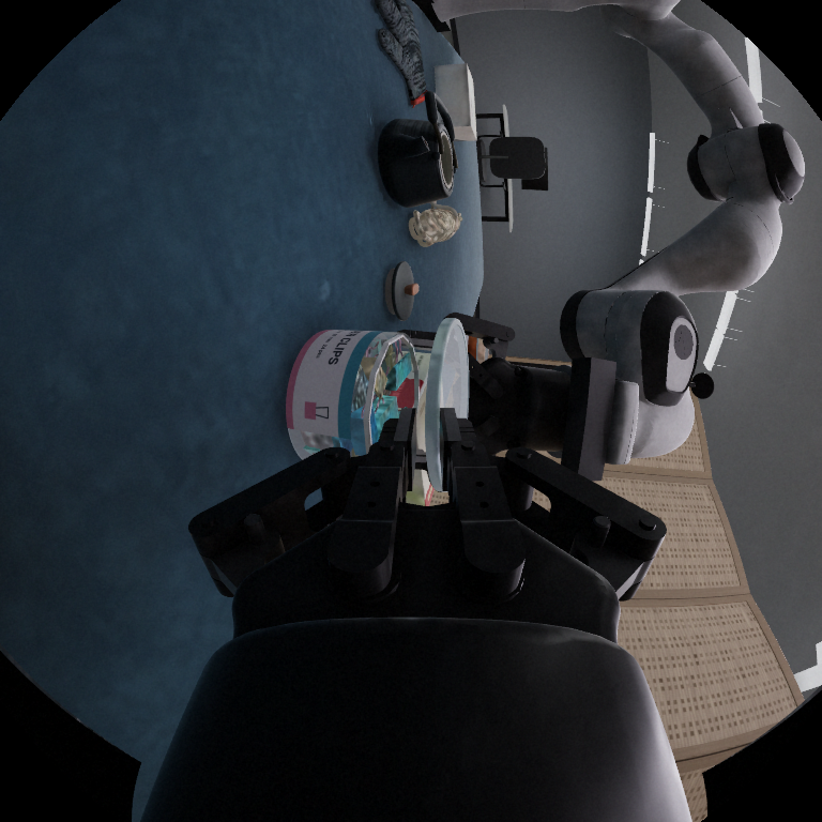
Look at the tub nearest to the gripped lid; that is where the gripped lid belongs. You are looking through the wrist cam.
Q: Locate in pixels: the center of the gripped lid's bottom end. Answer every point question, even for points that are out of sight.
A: (447, 404)
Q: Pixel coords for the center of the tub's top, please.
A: (399, 408)
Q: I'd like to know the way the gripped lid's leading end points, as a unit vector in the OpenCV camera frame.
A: [-0.95, -0.05, 0.30]
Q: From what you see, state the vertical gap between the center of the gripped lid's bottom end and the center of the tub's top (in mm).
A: 33.5 mm
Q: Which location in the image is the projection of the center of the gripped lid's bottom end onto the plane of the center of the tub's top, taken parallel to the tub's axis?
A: (394, 399)
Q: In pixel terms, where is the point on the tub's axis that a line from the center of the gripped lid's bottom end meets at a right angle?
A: (449, 413)
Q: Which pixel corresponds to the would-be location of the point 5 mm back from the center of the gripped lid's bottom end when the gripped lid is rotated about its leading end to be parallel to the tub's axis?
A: (455, 405)
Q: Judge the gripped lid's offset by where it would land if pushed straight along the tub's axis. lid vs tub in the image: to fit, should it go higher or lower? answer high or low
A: low
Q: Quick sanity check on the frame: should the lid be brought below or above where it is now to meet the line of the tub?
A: Below
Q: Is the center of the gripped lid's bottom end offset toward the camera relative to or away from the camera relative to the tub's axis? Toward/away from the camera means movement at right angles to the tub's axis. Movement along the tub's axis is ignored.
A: Toward
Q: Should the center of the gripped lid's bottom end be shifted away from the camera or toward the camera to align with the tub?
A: Away
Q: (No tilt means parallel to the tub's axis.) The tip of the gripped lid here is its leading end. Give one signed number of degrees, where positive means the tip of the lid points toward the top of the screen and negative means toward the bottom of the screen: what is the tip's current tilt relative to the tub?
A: -3
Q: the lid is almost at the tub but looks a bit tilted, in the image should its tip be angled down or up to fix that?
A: its tip should be angled up.
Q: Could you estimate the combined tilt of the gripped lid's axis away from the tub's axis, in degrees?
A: 3°
